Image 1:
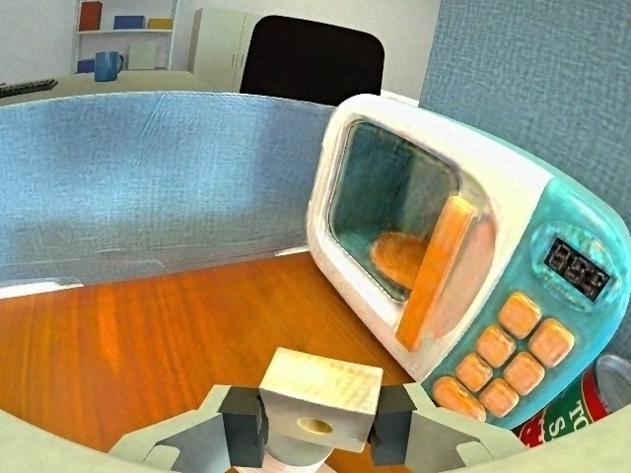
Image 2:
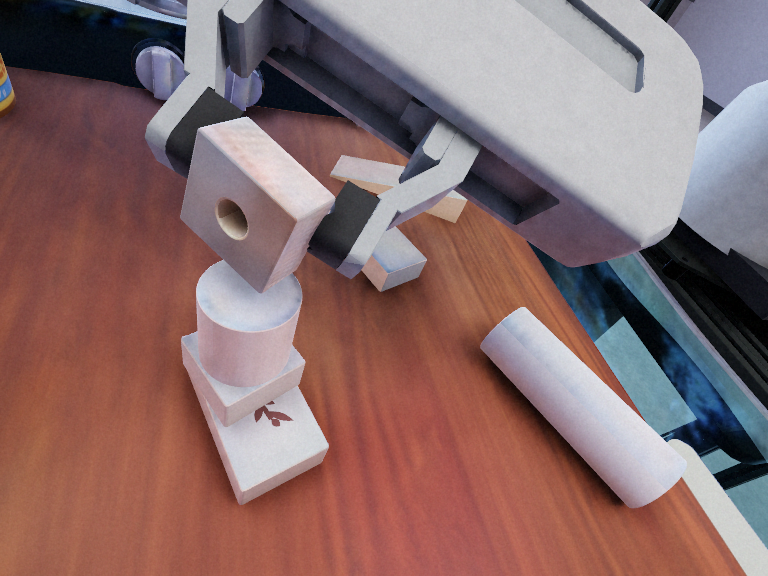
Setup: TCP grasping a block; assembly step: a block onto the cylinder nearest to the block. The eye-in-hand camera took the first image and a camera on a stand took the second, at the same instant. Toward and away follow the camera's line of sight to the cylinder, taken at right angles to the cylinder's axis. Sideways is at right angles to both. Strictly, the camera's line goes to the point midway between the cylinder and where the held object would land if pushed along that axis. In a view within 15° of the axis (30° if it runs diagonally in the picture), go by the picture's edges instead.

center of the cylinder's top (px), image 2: (251, 290)

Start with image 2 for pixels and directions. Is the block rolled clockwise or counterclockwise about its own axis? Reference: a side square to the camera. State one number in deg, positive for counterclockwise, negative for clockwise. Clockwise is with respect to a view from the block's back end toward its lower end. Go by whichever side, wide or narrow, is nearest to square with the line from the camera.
-31
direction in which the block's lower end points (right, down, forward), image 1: [0.00, 0.85, 0.53]
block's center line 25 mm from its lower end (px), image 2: (265, 176)
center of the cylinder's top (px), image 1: (297, 430)
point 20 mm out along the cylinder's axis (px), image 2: (256, 238)

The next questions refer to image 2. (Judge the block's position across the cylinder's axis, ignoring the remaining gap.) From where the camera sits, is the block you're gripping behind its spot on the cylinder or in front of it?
Behind

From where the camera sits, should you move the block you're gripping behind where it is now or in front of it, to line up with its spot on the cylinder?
In front

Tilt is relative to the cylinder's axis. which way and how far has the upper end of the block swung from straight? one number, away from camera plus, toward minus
-6°

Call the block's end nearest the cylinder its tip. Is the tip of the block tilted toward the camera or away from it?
away
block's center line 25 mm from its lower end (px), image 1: (322, 386)
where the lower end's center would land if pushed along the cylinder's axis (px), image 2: (238, 277)
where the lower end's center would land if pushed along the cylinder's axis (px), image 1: (313, 437)
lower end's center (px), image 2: (240, 245)
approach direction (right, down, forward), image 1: [-0.21, 0.82, 0.53]

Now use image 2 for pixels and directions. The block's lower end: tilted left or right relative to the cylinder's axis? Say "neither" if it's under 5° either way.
left
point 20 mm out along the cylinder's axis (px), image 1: (308, 406)

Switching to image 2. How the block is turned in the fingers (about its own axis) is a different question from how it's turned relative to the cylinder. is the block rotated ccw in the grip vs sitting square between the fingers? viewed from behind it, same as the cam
no

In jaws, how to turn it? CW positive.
-16°
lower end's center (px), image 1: (321, 424)
